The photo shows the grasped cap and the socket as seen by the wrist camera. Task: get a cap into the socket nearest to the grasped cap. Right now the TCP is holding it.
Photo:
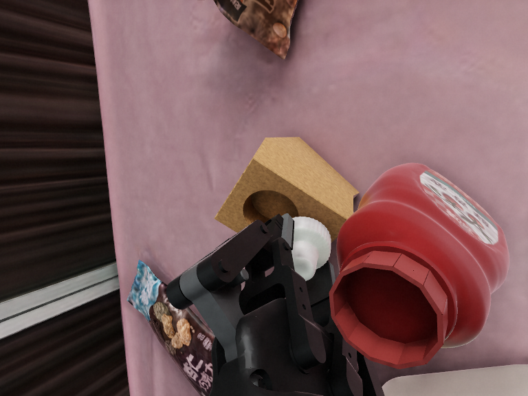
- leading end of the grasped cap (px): (303, 238)
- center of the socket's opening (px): (270, 214)
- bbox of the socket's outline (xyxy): [243, 190, 298, 236]
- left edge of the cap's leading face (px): (276, 231)
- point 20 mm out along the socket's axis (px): (263, 232)
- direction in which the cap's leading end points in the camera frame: [0.18, -0.49, 0.85]
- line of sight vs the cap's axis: 37°
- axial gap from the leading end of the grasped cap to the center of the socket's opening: 2.2 mm
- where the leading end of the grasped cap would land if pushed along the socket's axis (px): (303, 236)
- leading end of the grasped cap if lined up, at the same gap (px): (269, 216)
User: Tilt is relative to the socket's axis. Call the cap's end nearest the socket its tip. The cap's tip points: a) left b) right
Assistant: a
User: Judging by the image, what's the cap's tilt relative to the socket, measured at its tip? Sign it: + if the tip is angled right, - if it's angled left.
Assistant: -3°
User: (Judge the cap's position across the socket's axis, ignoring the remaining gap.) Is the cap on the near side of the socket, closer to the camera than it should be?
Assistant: No
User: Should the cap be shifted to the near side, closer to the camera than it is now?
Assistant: Yes
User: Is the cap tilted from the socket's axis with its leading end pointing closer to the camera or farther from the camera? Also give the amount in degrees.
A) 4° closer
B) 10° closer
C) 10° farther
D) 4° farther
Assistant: D
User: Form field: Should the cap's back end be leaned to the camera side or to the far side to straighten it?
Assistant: The back end should be leaned 4° to the far side.
